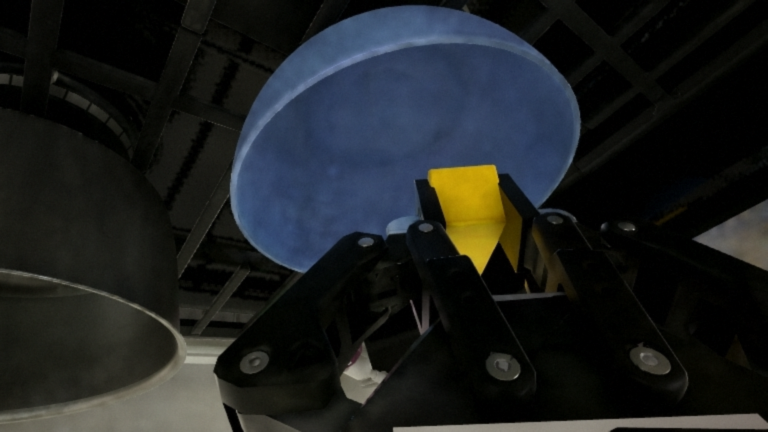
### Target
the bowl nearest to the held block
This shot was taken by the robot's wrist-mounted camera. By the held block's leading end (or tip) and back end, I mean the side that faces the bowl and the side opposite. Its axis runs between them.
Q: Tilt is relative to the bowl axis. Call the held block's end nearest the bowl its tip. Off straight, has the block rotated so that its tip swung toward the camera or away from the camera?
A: Toward the camera

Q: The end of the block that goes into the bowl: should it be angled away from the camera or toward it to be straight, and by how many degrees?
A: Away from the camera, 5°

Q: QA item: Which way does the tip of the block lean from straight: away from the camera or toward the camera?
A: The tip leans 5° toward the camera.

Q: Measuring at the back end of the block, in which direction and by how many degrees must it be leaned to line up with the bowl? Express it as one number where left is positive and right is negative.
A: -9°

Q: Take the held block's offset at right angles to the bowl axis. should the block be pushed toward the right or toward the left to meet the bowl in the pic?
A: toward the left
